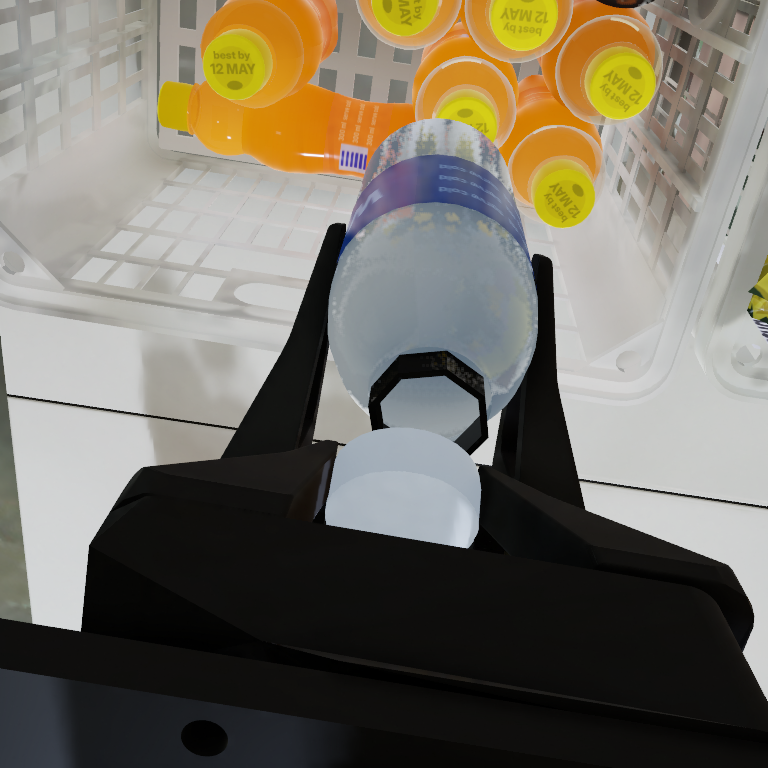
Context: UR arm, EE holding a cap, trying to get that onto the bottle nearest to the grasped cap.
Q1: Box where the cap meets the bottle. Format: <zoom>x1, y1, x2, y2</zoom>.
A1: <zoom>280, 280, 580, 580</zoom>
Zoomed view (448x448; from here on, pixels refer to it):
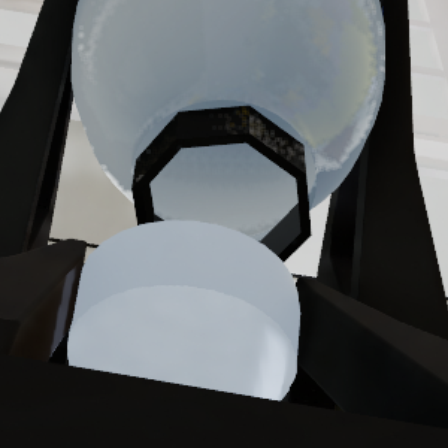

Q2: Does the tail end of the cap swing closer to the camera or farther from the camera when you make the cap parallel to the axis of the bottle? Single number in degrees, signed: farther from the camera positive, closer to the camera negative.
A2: -14

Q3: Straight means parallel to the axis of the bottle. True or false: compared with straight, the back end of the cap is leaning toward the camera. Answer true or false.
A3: false

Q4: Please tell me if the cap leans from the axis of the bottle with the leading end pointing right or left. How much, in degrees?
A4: 0°

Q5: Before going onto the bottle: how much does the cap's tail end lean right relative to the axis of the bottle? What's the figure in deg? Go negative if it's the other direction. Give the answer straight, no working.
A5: 0

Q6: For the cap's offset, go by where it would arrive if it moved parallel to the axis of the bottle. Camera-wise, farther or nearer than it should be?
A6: Farther

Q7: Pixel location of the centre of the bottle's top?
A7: (221, 212)

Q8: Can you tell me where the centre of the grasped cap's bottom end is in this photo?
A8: (187, 297)

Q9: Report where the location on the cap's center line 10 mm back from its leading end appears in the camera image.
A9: (181, 356)

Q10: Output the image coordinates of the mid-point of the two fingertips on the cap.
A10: (183, 302)

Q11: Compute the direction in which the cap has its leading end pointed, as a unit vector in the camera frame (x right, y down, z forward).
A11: [0.09, -0.68, 0.73]

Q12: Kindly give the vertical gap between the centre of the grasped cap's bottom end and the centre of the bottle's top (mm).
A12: 6.2 mm

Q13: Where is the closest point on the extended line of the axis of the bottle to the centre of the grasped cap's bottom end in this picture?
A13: (219, 237)

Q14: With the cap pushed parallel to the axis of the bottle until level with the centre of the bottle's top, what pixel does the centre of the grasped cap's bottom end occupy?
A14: (189, 270)
